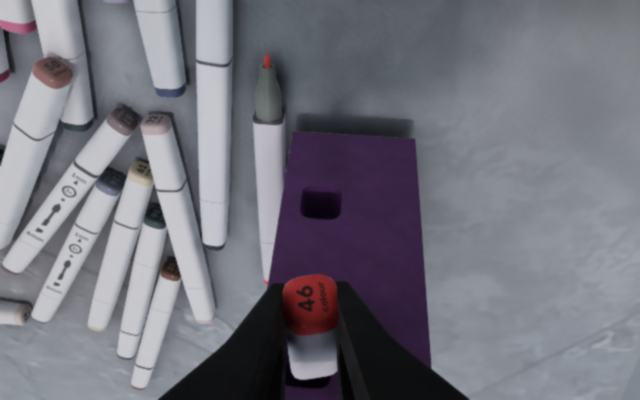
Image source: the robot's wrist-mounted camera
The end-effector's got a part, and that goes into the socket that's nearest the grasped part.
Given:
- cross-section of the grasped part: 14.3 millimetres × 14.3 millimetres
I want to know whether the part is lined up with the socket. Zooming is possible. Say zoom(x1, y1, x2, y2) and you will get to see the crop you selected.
zoom(250, 240, 410, 400)
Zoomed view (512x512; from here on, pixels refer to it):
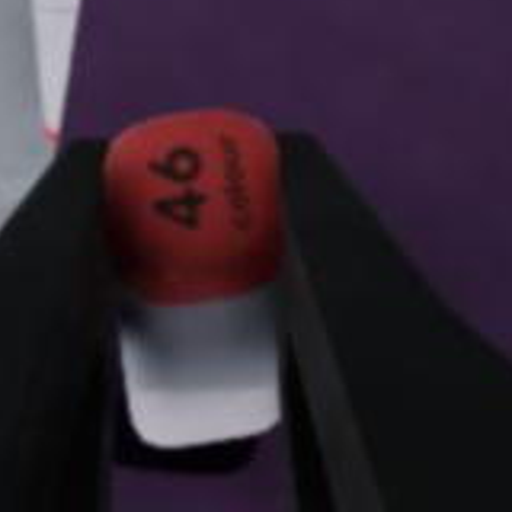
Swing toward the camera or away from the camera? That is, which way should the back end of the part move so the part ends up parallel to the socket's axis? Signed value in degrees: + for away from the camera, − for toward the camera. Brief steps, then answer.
If it were straight, the part would be seen about 19° from end-on
It's seen about 18° from end-on
Its back end leans 19 - 18 = 1° toward the camera, so its leading end points away from the camera
Answer: 1
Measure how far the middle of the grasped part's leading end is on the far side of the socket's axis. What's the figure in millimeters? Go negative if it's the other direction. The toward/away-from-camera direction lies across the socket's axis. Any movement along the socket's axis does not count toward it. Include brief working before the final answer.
Leading end at (202, 362), socket at (180, 386)
Gap along the axis ≈ 14.1 mm
Pushed straight in, it lands at (202, 411)
Its miss has a component of 25.2 px toward the camera
Scale that way ≈ 10.15 px/mm
Offset = 25.2 / 10.15 = 2.5 mm
Answer: -2.5
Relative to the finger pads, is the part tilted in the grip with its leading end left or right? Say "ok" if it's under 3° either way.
ok
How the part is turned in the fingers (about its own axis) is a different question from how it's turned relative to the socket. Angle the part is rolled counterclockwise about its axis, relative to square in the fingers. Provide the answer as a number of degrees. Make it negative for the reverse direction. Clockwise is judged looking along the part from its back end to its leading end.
7
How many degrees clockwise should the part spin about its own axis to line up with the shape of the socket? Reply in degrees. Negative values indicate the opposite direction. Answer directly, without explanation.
13
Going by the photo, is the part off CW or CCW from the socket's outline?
It's off 13° CCW.
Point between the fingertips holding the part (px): (193, 196)
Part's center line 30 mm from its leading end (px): (196, 229)
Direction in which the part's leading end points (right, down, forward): [0.00, 0.60, 0.80]
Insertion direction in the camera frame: [-0.01, 0.61, 0.79]
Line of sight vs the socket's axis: 18°
